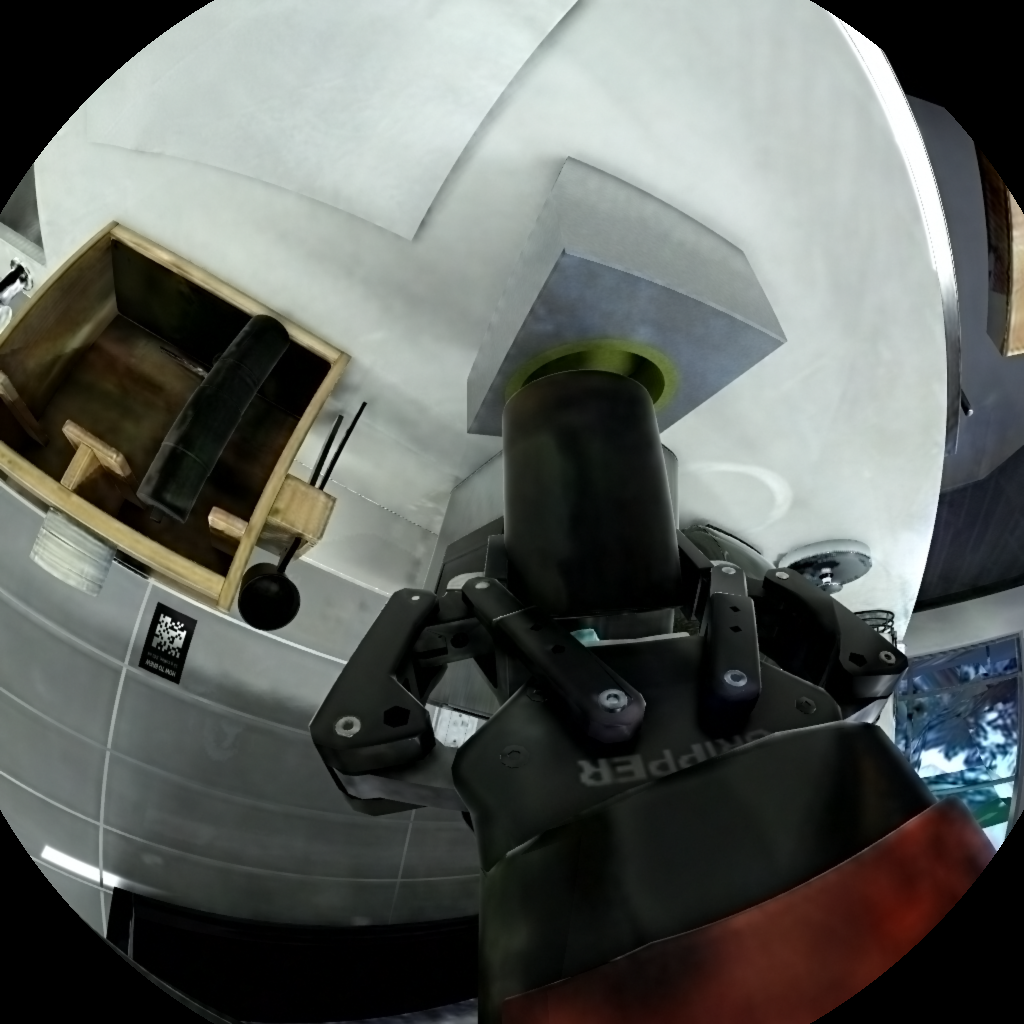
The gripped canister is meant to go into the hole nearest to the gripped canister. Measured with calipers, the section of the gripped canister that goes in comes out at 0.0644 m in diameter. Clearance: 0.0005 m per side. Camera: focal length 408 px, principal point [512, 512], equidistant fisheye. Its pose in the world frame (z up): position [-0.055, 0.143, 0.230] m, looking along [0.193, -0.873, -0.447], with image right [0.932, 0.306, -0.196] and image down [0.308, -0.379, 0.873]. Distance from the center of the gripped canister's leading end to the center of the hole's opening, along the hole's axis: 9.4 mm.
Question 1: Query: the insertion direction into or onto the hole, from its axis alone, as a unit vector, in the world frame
[-0.28, 0.11, -0.95]
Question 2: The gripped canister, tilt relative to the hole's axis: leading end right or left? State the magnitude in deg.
0 degrees
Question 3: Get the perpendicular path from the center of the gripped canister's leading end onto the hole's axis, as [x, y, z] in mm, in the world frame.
[8.0, 0.5, -2.3]
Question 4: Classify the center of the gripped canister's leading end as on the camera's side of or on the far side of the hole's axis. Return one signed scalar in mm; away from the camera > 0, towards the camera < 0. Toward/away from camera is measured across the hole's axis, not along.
-4
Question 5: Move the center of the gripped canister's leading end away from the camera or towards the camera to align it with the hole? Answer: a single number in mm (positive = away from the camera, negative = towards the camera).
+4
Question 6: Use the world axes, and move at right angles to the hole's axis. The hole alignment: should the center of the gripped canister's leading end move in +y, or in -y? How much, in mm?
+y, 1 mm
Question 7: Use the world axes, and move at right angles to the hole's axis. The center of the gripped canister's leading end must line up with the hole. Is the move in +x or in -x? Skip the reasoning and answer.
+x
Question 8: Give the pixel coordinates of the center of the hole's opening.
[592, 395]
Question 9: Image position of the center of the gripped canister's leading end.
[577, 411]
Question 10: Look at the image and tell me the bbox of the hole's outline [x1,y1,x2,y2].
[518, 349, 664, 429]
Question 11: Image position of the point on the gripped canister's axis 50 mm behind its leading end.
[589, 526]
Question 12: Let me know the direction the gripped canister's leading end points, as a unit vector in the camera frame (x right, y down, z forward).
[-0.04, -0.96, 0.29]
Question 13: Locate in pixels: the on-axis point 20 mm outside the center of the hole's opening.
[598, 435]
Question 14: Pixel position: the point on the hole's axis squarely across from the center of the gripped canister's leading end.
[595, 413]
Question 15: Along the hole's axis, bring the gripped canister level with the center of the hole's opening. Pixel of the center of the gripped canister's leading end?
[574, 392]
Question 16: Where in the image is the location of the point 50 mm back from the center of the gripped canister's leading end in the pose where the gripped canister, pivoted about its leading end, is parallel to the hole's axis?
[590, 527]
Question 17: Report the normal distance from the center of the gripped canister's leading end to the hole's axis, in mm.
8 mm
